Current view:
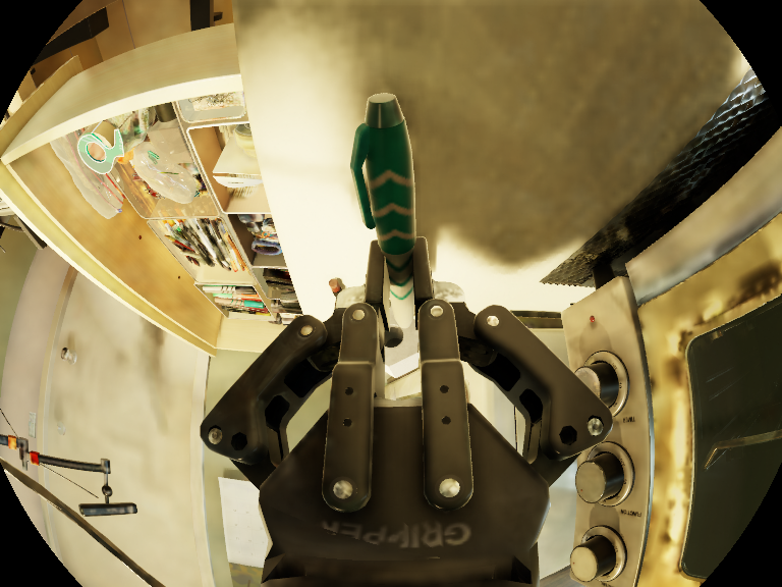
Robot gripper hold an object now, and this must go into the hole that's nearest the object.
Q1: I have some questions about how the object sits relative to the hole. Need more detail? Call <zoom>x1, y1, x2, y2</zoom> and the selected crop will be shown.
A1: <zoom>350, 260, 460, 370</zoom>
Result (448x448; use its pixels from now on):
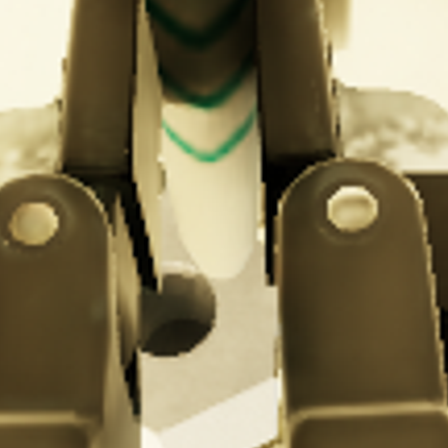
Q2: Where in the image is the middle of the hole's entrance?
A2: [166, 308]
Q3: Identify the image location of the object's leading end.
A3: [221, 255]
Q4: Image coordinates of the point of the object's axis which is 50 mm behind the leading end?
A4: [206, 93]
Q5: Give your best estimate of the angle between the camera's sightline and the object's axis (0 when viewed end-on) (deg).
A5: 24 degrees
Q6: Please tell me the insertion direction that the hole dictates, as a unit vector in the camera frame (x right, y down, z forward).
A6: [0.09, 0.40, 0.91]
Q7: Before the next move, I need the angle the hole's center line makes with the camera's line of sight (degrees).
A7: 16 degrees
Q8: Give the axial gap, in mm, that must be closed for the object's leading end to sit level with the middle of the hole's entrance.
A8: Unclear at this size: probably 14 to 36 mm. A closer look would settle it.
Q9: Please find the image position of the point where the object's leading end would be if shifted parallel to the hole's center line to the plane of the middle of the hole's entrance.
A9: [226, 286]
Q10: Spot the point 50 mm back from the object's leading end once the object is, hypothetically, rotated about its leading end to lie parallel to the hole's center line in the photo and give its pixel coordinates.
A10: [203, 130]
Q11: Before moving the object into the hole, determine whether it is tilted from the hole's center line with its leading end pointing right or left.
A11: left
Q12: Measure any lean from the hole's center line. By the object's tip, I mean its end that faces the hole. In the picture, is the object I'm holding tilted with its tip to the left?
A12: Yes
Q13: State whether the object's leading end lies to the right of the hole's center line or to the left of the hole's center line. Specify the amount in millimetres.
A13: right, 11 mm
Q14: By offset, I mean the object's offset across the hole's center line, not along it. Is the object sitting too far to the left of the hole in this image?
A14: No
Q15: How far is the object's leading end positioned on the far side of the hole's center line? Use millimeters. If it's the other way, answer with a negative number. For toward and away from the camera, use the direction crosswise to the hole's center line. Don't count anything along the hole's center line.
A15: 1
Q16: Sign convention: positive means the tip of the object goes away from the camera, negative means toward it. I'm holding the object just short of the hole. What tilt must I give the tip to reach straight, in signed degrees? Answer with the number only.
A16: 6
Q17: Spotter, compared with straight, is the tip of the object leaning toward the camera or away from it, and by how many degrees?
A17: Toward the camera, 6°
